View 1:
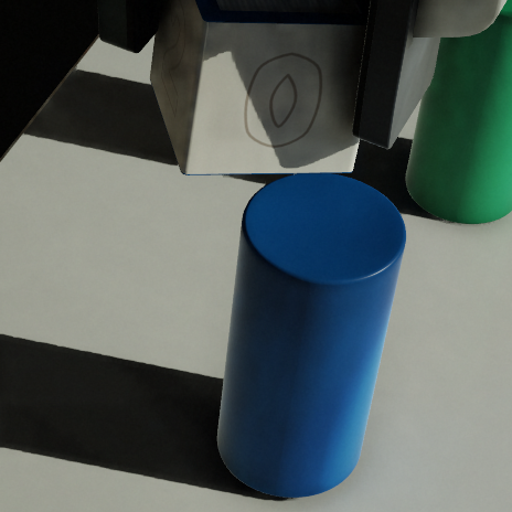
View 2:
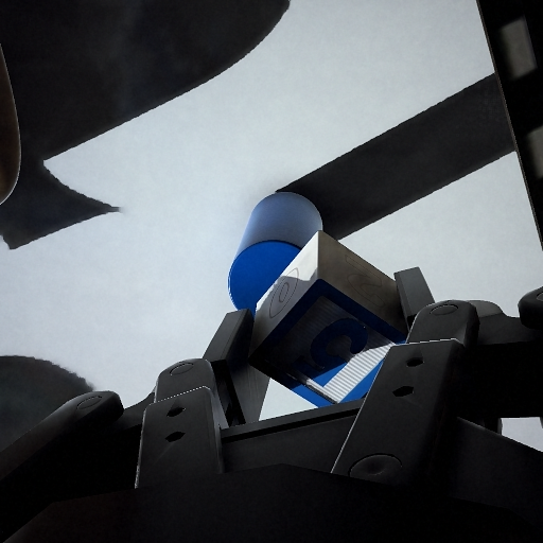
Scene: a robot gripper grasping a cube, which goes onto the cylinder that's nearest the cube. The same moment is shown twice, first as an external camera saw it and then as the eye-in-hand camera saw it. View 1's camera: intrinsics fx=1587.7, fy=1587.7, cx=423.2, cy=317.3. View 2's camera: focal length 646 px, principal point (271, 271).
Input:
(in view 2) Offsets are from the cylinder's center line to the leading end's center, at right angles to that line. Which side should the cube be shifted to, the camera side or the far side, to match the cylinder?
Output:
The far side, 4 mm.

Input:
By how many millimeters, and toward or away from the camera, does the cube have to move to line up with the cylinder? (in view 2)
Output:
4 mm away from the camera.

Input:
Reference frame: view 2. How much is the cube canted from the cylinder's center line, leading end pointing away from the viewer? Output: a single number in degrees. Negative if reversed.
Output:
-5

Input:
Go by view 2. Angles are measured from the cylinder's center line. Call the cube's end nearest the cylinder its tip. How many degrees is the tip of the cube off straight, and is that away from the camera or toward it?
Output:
5°, toward the camera

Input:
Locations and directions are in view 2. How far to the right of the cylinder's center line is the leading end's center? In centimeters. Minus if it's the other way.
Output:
+1.6

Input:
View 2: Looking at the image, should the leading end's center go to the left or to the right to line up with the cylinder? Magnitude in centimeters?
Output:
left, 1.6 cm
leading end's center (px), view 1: (249, 123)
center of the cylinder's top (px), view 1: (325, 224)
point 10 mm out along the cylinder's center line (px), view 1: (331, 181)
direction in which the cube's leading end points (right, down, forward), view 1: [-0.20, 0.75, 0.63]
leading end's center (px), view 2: (328, 295)
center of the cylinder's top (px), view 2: (274, 286)
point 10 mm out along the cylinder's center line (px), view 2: (272, 298)
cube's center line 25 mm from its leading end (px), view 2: (330, 342)
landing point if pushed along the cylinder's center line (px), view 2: (327, 276)
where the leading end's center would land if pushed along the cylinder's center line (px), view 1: (243, 189)

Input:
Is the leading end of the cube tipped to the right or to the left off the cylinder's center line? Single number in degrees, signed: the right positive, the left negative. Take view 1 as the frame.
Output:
-3

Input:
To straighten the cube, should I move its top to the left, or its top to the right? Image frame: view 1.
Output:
Top to the left

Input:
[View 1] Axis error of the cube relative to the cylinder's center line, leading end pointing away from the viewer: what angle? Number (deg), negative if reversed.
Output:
-4

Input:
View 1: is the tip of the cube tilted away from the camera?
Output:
no

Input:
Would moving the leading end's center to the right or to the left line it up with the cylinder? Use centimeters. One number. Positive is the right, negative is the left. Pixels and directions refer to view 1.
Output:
+1.5

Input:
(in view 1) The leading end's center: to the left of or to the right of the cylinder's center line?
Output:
left
